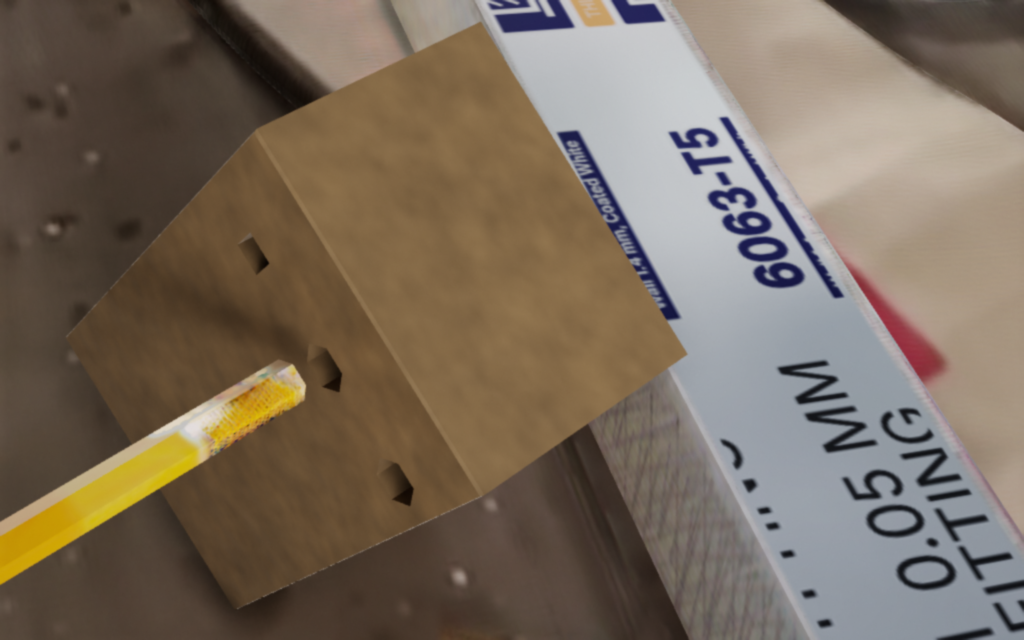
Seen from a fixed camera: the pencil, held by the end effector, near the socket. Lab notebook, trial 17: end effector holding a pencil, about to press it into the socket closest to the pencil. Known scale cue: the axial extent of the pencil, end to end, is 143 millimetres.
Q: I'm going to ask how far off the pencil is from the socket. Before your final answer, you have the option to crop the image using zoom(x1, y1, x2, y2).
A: zoom(160, 250, 410, 500)
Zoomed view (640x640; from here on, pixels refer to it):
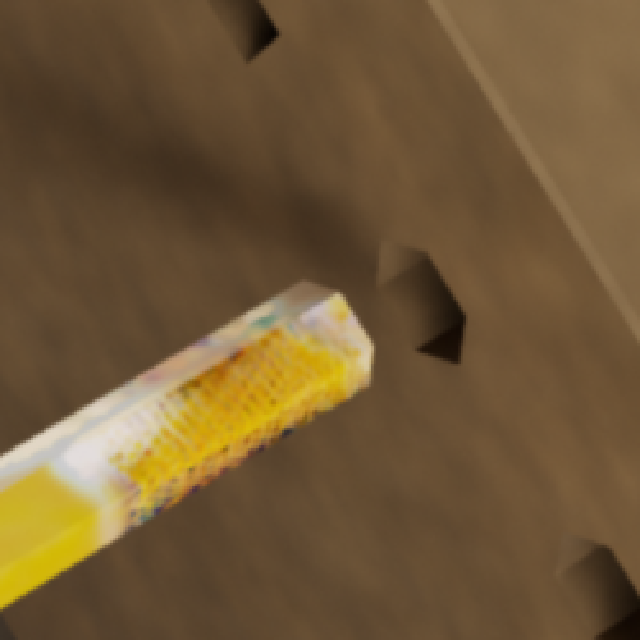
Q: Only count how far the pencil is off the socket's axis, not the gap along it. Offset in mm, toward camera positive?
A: 4.2 mm
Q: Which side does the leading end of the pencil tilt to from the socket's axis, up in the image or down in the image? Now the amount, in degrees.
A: 0°
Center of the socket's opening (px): [420, 301]
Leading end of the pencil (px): [336, 332]
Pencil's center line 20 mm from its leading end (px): [91, 477]
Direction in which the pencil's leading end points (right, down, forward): [0.71, -0.44, 0.55]
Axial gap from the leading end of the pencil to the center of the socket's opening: 8.7 mm
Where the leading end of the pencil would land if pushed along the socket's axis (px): [437, 273]
